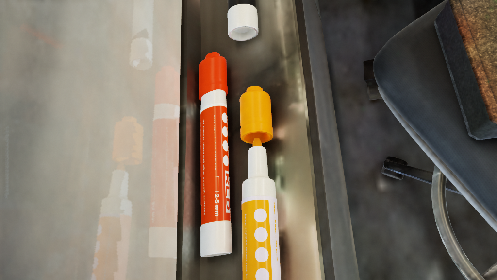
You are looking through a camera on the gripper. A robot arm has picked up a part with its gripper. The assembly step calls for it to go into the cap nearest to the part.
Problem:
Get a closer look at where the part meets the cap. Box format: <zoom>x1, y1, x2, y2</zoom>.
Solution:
<zoom>210, 90, 310, 190</zoom>
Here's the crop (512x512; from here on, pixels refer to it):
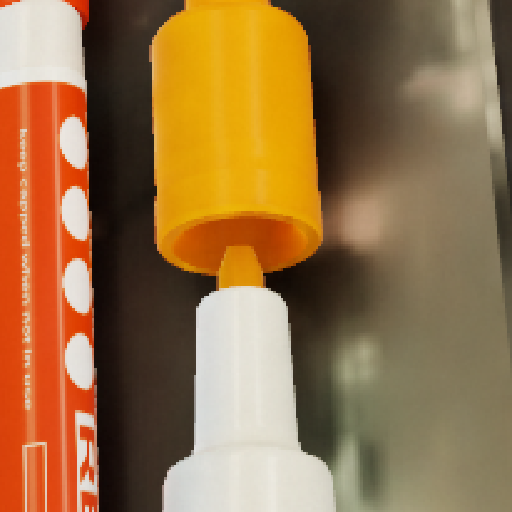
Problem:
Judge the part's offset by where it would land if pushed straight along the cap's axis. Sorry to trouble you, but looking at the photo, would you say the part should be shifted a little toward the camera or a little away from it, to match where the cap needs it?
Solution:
away
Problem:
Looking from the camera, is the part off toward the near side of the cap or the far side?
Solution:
Near side
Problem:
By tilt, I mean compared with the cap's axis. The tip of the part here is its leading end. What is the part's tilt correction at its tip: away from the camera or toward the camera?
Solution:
The tip needs 3° toward the camera.
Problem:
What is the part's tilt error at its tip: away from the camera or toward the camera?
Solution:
The tip is off by 3° away from the camera.
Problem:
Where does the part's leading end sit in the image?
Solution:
(239, 248)
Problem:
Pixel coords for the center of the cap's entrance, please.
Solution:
(239, 245)
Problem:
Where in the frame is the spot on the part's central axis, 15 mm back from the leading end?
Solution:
(244, 380)
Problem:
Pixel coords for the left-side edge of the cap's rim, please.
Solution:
(174, 248)
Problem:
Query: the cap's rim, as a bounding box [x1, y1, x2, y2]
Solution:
[175, 218, 304, 269]
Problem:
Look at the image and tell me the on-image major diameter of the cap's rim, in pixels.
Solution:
129
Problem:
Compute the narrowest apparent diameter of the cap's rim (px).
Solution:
51
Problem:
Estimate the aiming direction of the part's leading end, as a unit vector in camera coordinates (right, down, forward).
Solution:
[-0.02, -0.90, 0.44]
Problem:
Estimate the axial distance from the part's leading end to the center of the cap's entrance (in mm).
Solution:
1.8
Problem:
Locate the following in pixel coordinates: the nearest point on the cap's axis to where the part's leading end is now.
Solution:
(240, 260)
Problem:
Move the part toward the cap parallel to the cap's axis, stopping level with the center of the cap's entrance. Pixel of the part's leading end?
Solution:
(239, 232)
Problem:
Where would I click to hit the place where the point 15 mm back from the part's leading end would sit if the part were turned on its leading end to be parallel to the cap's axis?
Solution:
(246, 383)
